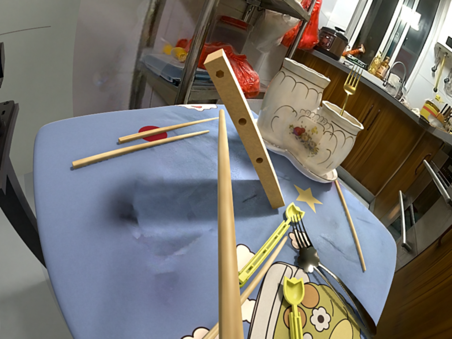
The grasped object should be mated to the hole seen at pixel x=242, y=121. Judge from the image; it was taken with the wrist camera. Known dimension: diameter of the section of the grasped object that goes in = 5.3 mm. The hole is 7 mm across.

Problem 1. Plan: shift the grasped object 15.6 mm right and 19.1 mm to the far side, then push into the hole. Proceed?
Yes. It's already straight, so go ahead.
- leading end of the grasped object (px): (221, 110)
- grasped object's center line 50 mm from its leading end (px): (223, 147)
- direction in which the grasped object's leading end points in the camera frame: [-0.03, -0.64, 0.77]
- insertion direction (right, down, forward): [-0.02, -0.63, 0.77]
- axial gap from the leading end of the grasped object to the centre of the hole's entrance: 16.1 mm
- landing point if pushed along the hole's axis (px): (221, 103)
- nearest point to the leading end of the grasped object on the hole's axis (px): (244, 130)
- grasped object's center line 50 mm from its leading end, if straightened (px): (221, 146)
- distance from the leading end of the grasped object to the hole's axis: 24.6 mm
